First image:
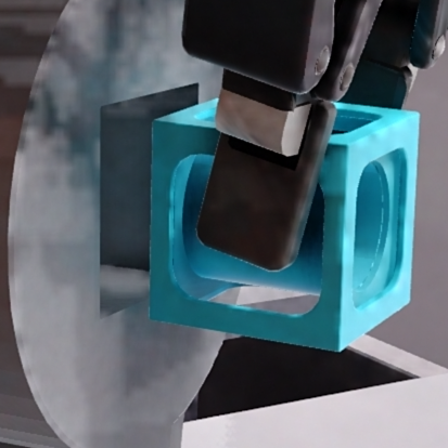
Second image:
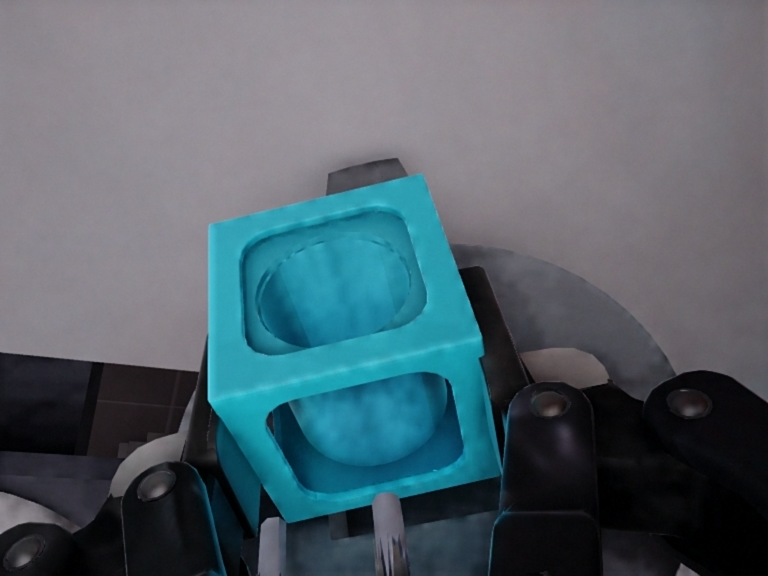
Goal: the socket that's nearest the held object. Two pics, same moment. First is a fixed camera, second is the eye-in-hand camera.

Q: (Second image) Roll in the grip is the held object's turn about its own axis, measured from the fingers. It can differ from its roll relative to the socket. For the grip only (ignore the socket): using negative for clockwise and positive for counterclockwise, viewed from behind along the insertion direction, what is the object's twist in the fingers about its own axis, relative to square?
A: 2°
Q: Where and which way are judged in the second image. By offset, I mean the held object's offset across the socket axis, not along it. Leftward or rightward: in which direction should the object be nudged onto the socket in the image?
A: Rightward
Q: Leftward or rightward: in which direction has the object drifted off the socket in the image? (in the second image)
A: Leftward
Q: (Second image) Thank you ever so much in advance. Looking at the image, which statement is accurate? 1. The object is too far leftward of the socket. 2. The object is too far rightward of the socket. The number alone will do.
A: 1
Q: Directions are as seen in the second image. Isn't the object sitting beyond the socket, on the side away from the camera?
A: Yes
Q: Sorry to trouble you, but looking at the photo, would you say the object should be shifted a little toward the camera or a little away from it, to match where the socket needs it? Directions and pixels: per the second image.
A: toward
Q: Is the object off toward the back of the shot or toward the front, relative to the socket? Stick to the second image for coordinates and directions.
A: Toward the back
